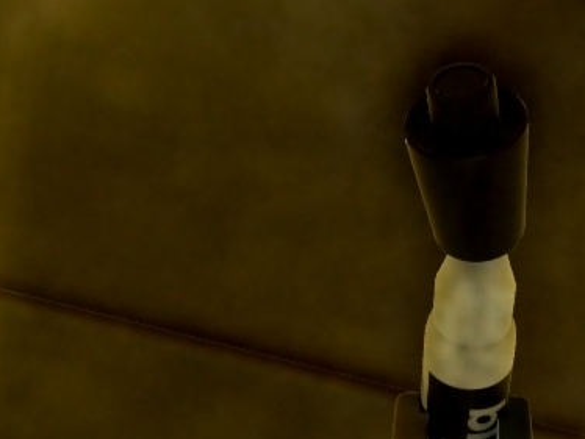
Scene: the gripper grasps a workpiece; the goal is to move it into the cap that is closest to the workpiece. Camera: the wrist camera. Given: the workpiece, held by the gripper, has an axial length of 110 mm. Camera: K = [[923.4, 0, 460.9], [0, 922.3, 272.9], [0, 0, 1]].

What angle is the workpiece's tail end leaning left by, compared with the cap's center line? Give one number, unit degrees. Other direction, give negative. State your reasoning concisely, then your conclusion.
Leading end at (479, 241)
50 mm back along its center line: (461, 425)
If it were straight, that would be at (501, 407)
The difference has a component of 41.3 px left
At about 4.8 px/mm, that's 41.3 / 4.8 = 8.6 mm
Its tail end leans asin(8.6 / 50) = 10° that way, so its leading end points right
Final answer: 10
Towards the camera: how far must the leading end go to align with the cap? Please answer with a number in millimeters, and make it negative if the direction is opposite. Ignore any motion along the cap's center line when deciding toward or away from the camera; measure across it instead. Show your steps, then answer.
Leading end at (479, 241), cap at (479, 229)
Gap along the axis ≈ 2.3 mm
Pushed straight in, it lands at (478, 231)
Its miss has a component of 1.7 px closer to the camera
Scale that way ≈ 4.15 px/mm
Offset = 1.7 / 4.15 = 0.4 mm
Final answer: -0.4
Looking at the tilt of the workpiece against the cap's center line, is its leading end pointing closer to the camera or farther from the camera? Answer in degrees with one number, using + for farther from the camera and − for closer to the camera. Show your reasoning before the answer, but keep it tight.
Leading end at (479, 241)
50 mm back along its center line: (461, 425)
If it were straight, that would be at (501, 407)
The difference has a component of 15.2 px closer to the camera
At about 4.02 px/mm, that's 15.2 / 4.02 = 3.8 mm
Its tail end leans asin(3.8 / 50) = 4° that way, so its leading end points farther from the camera
Final answer: 4
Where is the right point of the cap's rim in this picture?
(522, 223)
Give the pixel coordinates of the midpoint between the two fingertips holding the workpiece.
(461, 435)
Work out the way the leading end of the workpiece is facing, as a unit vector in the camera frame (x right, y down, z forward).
[0.06, -0.74, -0.67]
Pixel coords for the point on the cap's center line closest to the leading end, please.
(480, 239)
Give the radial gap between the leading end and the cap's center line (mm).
0.5
